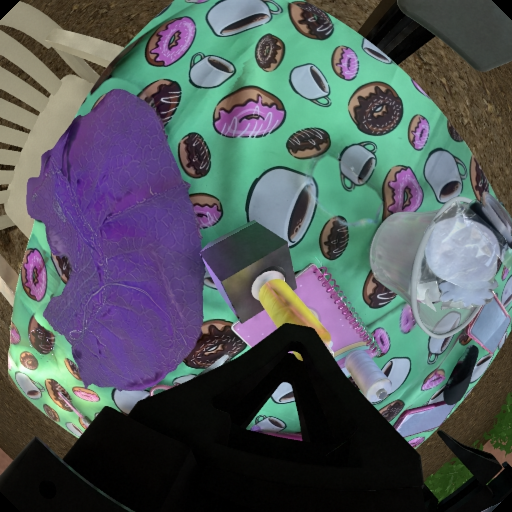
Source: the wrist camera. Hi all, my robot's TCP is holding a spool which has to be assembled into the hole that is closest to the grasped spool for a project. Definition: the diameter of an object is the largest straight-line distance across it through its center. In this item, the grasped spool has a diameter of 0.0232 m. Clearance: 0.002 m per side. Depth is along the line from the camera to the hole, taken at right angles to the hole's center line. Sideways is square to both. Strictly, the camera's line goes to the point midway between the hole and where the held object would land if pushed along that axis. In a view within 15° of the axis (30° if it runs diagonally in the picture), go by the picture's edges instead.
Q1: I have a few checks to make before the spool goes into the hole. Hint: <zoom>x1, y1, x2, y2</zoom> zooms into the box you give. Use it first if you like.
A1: <zoom>210, 230, 350, 370</zoom>
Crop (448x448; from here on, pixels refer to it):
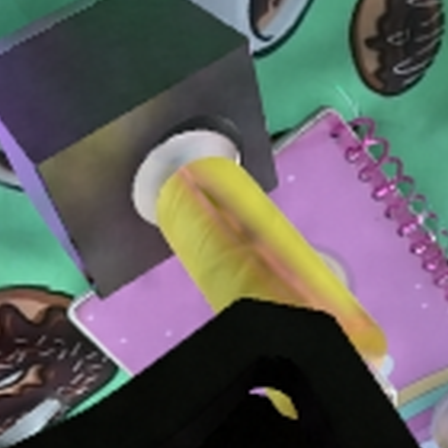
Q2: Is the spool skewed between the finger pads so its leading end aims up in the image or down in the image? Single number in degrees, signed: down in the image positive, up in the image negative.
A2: -3
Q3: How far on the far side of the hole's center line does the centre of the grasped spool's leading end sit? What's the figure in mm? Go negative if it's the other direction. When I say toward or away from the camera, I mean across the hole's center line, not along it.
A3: -6.1
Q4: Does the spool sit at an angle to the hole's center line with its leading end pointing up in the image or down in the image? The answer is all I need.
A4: Up
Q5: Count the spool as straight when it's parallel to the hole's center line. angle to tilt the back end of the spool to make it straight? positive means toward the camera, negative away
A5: -6°
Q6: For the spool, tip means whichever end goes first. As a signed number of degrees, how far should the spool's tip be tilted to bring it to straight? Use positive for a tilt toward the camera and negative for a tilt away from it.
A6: +6°
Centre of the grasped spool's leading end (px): (186, 179)
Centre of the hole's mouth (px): (191, 173)
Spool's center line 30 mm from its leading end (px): (257, 274)
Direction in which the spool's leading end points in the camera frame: [-0.36, -0.44, 0.82]
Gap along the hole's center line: 5.8 mm
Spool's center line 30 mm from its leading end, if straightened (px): (278, 268)
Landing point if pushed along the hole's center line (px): (171, 164)
